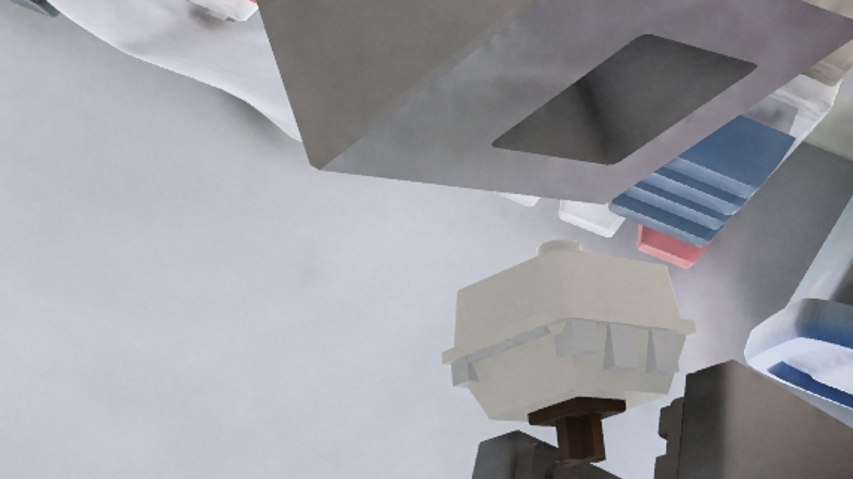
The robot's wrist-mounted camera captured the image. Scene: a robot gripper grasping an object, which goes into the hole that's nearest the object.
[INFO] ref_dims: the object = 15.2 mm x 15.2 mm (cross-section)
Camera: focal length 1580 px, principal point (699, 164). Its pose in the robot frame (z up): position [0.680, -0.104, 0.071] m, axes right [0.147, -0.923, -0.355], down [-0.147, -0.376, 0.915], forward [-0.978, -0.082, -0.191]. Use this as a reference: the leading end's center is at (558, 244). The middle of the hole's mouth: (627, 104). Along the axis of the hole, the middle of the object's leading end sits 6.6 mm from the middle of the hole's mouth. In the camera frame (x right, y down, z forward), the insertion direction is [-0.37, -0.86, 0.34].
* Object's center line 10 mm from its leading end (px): (571, 361)
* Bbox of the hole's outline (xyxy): [486, 32, 761, 166]
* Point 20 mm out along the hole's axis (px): (719, 325)
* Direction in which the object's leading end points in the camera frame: [-0.14, -0.93, 0.33]
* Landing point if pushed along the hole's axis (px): (532, 176)

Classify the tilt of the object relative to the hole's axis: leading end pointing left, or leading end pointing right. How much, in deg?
13.9 degrees right

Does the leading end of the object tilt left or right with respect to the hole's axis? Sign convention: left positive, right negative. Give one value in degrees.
-13.9

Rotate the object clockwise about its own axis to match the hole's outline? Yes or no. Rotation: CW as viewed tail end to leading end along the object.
Yes

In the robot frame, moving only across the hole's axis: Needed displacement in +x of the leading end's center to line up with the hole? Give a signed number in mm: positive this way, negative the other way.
8

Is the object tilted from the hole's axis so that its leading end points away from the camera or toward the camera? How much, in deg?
1.0 degrees toward

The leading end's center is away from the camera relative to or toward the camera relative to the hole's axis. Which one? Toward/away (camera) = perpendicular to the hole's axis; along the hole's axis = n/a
Away

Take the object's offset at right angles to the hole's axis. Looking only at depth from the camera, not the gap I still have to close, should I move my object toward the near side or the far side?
Toward the near side.

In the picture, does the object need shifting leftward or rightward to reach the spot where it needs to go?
It needs shifting rightward.

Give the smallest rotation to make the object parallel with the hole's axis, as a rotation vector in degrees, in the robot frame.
[13, 4, -1]

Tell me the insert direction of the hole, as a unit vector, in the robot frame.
[-0.26, 0.64, -0.72]
